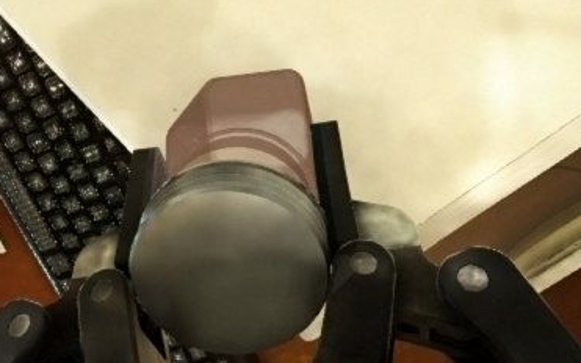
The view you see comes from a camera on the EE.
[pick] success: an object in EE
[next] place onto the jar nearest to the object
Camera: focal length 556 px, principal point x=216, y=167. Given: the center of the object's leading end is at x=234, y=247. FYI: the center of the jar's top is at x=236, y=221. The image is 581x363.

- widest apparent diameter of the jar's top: 152 px
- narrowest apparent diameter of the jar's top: 140 px
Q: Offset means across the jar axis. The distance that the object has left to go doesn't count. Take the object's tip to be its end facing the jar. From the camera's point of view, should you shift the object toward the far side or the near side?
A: The near side
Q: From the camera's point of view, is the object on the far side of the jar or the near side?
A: The far side
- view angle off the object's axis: 34°
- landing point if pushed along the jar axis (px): x=235, y=227
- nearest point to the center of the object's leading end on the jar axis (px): x=234, y=240
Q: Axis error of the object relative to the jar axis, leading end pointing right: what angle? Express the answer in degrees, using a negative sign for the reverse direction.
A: 1
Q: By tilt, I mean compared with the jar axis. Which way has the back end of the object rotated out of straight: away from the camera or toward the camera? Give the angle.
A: Away from the camera, 7°
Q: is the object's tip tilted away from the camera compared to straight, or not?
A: no
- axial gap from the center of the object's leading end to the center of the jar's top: 10.6 mm
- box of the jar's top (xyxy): [161, 147, 312, 287]
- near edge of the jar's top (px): x=243, y=147
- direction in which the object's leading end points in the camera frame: [0.10, -0.43, 0.90]
